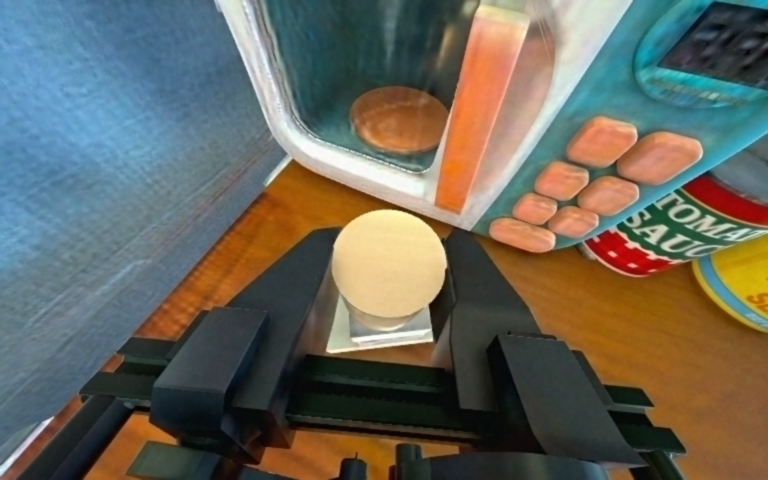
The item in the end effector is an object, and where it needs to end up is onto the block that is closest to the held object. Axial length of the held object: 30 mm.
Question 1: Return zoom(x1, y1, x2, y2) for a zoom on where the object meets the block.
zoom(300, 210, 490, 400)
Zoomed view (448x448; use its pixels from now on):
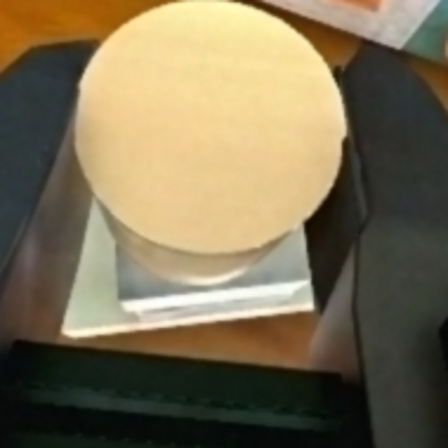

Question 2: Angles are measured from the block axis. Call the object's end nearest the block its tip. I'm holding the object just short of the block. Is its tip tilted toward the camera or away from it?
Away from the camera.

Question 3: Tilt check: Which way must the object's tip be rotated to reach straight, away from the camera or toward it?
The tip must be rotated 2.4° toward the camera.

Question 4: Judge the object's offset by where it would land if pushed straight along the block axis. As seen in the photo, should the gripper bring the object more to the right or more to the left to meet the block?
It should bring it more to the right.

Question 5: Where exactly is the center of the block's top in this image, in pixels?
(206, 197)

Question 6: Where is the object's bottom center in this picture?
(196, 184)

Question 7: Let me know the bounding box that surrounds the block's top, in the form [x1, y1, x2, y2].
[109, 109, 314, 303]

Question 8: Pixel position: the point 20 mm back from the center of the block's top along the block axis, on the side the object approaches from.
(216, 156)

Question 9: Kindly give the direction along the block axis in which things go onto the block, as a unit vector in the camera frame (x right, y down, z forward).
[-0.05, 0.48, 0.88]

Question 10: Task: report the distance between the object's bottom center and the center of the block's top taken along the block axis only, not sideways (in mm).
7.3

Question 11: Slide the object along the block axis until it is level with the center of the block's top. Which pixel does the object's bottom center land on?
(193, 197)

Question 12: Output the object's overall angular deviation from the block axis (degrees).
2.4
